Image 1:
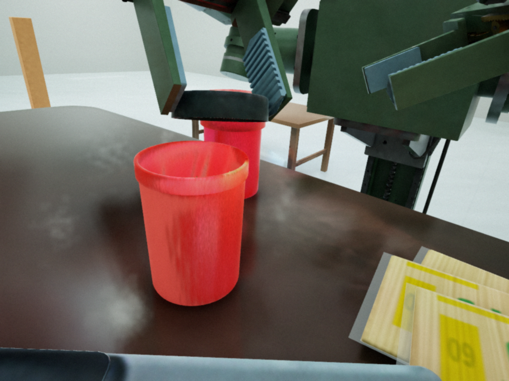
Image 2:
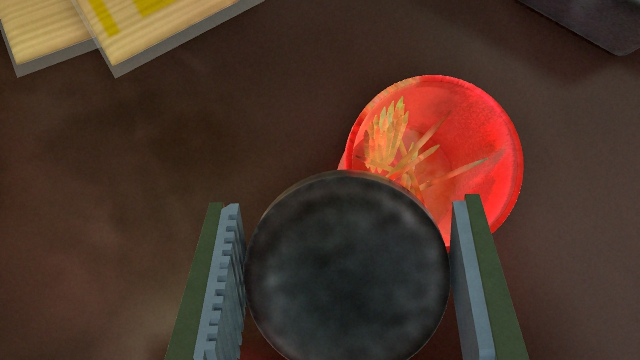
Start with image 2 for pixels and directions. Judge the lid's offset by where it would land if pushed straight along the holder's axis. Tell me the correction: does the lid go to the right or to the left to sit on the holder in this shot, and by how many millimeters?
To the right, 25.8 millimeters

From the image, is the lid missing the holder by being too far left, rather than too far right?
Yes

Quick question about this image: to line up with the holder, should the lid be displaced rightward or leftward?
It should be displaced rightward.

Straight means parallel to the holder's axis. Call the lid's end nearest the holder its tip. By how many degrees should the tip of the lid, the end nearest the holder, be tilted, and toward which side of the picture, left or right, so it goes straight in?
6° to the left

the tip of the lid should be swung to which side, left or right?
left

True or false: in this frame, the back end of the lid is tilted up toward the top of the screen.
False

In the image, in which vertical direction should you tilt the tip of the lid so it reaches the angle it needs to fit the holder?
Down

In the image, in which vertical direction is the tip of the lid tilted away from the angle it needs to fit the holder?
Up

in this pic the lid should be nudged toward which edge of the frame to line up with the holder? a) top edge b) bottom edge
a

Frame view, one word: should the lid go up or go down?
up
